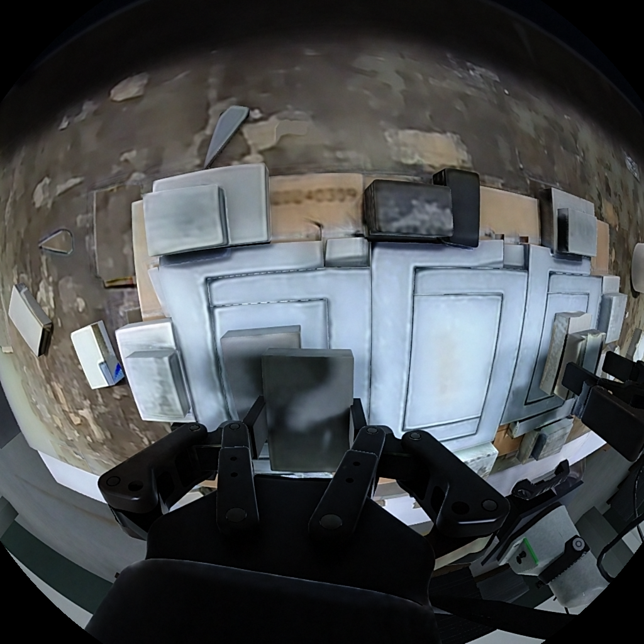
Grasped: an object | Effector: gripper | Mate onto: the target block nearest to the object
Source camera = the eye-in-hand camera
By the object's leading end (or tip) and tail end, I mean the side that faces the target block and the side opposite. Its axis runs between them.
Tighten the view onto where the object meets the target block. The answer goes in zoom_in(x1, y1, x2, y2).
zoom_in(170, 250, 420, 500)
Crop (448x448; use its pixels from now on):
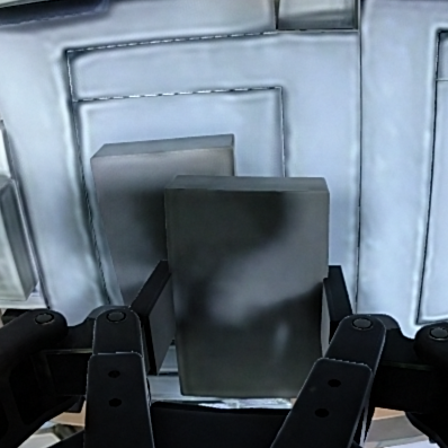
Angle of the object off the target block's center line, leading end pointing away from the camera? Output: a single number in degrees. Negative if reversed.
6
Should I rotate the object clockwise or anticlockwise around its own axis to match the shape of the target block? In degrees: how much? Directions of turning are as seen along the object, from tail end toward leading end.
3 deg anticlockwise
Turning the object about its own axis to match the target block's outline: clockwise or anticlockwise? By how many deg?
3 deg anticlockwise
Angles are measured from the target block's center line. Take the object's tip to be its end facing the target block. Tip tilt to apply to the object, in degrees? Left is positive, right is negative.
+5°
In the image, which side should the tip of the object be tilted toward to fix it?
Left
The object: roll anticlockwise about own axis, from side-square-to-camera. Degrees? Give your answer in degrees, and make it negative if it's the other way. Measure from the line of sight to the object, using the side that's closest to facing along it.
9
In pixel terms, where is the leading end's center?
[252, 282]
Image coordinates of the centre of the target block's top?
[173, 256]
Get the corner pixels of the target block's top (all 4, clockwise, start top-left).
[88, 154], [233, 146], [250, 338], [128, 340]
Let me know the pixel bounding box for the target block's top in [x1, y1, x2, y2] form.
[88, 146, 250, 340]
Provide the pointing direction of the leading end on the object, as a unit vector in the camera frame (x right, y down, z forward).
[0.03, -0.15, 0.99]
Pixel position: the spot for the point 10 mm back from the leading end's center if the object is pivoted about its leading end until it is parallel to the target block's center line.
[252, 299]
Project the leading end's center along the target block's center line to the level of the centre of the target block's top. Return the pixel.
[251, 265]
